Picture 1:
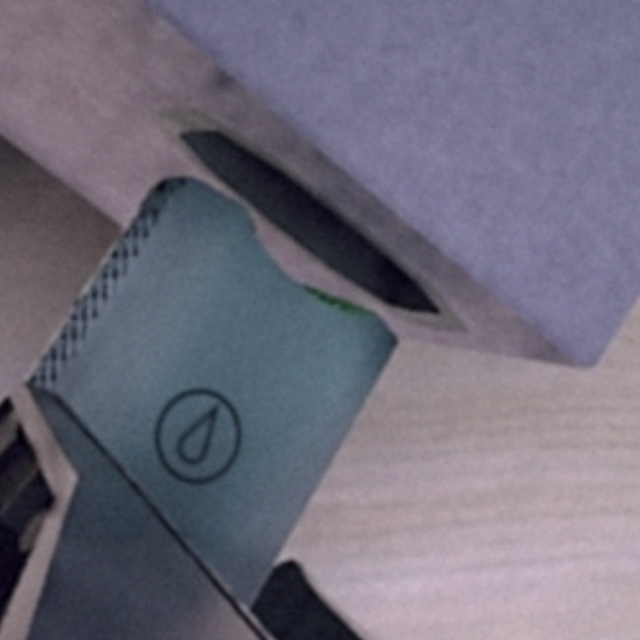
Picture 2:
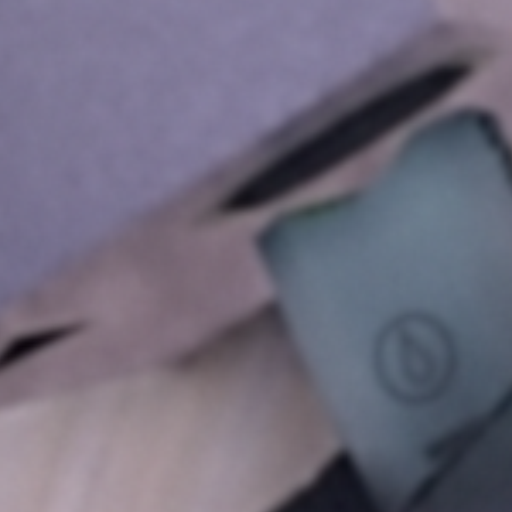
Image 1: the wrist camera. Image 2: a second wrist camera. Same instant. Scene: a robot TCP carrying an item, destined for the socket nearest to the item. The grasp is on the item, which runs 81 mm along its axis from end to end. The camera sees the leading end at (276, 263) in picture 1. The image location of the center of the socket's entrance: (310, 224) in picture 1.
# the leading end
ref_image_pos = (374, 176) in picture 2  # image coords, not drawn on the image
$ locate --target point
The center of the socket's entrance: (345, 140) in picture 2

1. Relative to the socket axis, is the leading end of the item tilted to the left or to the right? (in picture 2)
right
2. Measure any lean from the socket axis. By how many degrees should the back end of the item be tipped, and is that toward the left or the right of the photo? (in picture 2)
2°, toward the right.
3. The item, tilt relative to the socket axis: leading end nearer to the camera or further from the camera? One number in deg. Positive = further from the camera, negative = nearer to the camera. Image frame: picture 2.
5
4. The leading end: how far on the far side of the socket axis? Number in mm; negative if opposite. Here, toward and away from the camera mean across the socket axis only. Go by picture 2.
2
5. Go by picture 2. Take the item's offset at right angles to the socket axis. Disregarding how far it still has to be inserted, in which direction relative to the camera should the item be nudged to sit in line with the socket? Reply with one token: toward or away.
toward
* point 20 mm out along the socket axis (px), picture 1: (177, 428)
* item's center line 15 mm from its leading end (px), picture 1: (184, 415)
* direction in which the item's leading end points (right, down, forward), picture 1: [0.52, -0.84, 0.18]
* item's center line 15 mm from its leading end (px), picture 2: (447, 327)
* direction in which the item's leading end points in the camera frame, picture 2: [-0.44, -0.85, 0.28]
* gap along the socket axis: 4 mm
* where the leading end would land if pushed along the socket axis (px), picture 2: (355, 139)
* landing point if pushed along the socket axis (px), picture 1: (301, 225)
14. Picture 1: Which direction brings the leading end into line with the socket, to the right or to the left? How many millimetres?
right, 1 mm
